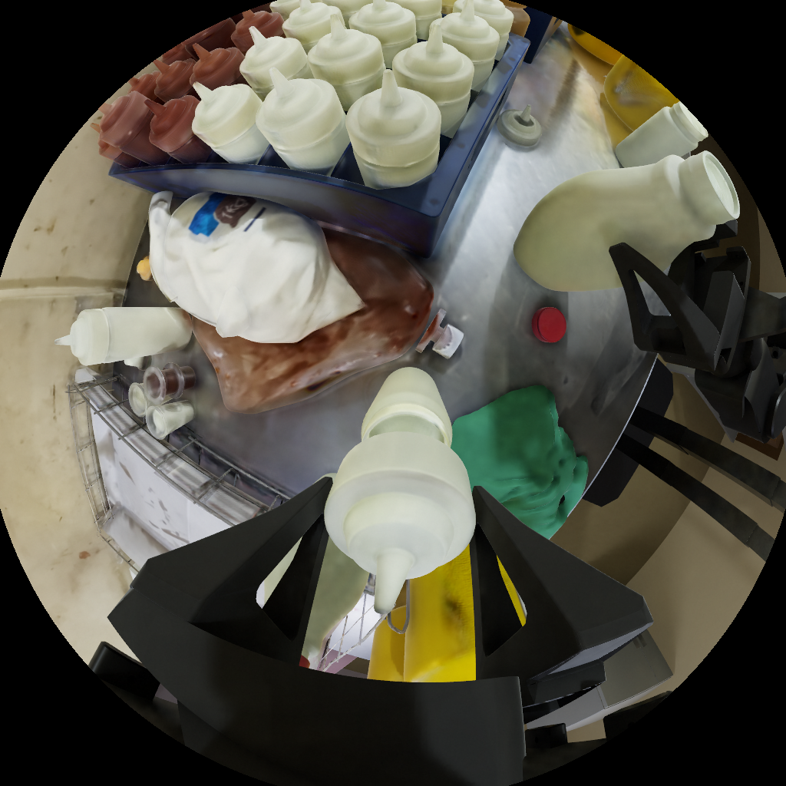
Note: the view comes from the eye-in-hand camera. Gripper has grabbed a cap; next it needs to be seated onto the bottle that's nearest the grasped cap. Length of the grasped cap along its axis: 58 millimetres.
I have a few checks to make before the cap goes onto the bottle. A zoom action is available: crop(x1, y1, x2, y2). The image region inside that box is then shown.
crop(300, 290, 650, 640)
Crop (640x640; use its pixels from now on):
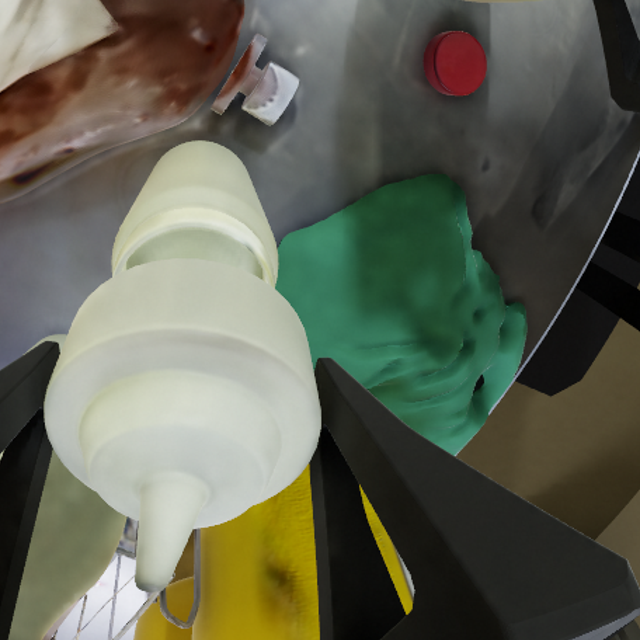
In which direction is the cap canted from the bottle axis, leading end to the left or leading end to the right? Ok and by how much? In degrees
0°
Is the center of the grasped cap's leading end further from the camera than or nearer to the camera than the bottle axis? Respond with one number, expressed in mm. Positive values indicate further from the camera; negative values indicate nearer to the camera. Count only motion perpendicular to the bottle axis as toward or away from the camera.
-2.8
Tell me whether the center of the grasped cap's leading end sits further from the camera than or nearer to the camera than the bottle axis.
nearer
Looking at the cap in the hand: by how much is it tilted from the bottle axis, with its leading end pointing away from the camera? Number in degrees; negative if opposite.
-7
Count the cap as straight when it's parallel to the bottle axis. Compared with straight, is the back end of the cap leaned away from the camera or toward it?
Away from the camera
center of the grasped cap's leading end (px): (187, 364)
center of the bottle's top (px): (192, 301)
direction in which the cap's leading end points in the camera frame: [0.08, -0.33, 0.94]
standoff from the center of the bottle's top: 39.8 mm
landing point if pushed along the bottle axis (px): (192, 293)
